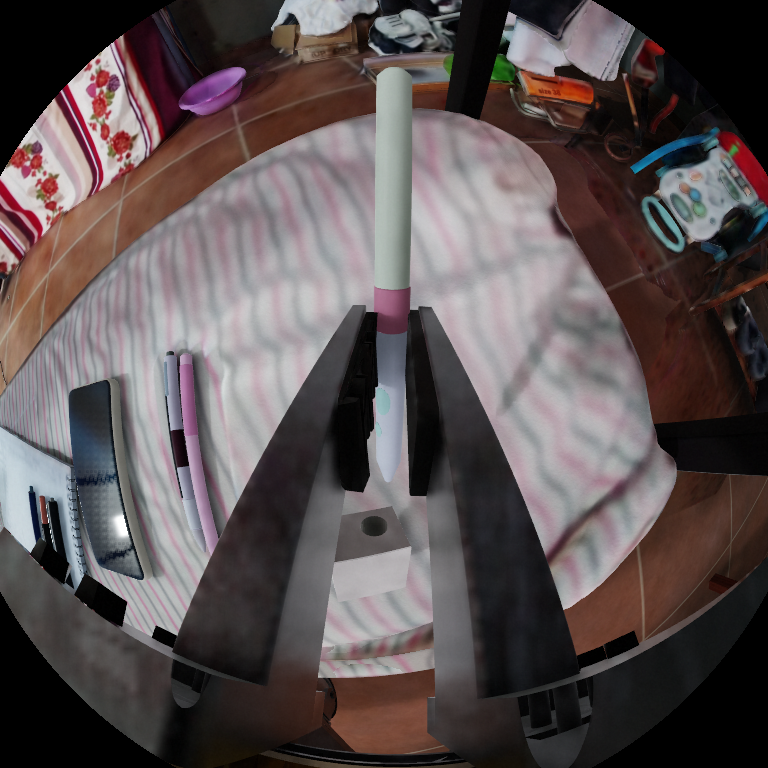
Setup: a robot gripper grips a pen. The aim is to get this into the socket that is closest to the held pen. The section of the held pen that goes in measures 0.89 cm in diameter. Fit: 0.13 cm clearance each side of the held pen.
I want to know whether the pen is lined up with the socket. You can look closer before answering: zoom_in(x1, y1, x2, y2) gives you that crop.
zoom_in(320, 410, 490, 580)
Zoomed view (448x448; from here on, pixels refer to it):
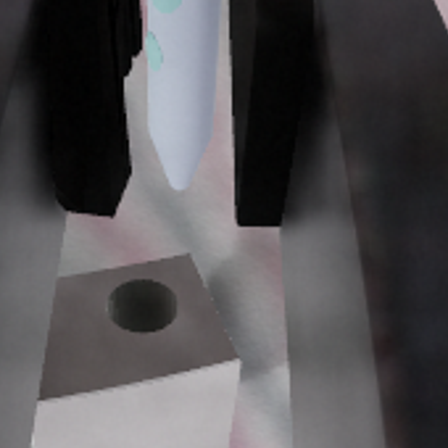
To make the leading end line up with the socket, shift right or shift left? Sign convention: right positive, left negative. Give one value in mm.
-5.4
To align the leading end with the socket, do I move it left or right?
Left
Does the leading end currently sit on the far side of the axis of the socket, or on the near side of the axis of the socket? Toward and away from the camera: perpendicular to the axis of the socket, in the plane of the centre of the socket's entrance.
Far side
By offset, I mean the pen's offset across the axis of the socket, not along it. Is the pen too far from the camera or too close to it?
Too far from the camera, by 5.9 mm.
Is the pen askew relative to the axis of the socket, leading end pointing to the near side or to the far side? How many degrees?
Far side, 9 degrees
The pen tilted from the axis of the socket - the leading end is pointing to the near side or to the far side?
Far side
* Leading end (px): (179, 182)
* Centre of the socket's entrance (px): (142, 305)
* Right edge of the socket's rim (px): (179, 306)
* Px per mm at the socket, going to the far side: 4.6
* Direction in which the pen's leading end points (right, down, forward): [-0.01, 0.85, 0.53]
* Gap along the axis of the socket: 21.9 mm
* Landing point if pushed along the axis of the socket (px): (176, 279)
